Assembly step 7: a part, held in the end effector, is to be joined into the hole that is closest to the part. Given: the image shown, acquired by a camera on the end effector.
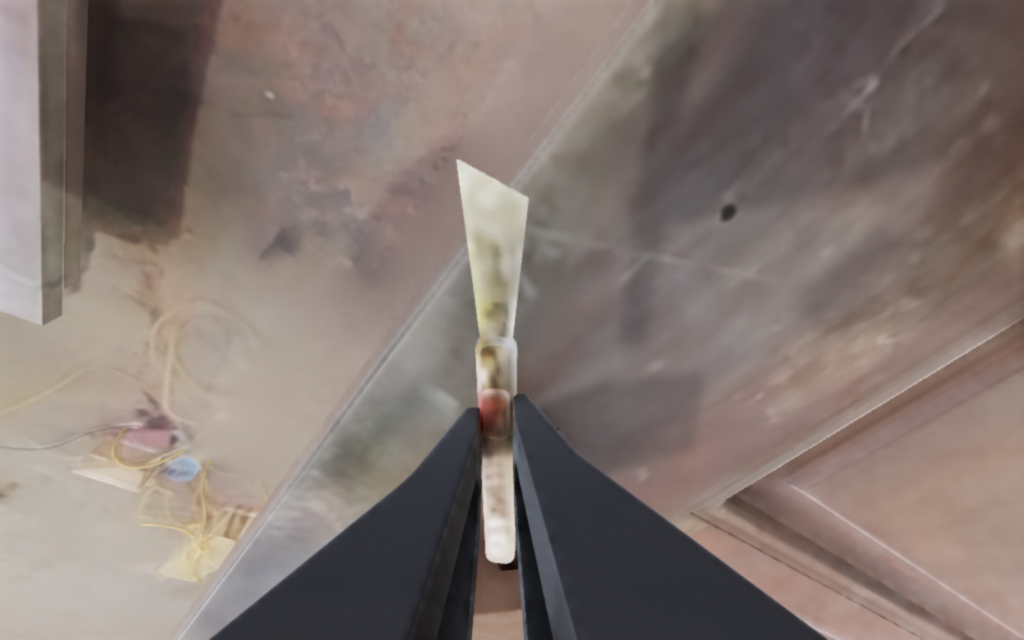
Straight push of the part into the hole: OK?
No. Swing the part's rear end 8° left, pivoting on its leading end. Roll it 8° counterclockwise, as seen from its rear end. Shift the part 3.5 mm right and 8.4 mm farther from the camera. Then guide it straight in.
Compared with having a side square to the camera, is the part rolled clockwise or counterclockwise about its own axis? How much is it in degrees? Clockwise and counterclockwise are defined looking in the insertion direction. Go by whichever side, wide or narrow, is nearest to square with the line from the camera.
9° clockwise
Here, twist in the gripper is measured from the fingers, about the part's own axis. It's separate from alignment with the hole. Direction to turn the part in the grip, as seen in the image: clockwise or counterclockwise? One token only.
counterclockwise
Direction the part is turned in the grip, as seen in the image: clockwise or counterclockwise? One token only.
clockwise
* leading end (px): (500, 558)
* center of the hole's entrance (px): (513, 560)
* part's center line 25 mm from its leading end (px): (499, 501)
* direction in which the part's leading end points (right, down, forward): [0.00, 0.88, 0.48]
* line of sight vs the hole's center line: 28°
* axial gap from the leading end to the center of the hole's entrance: 19.3 mm
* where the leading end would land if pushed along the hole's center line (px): (509, 590)
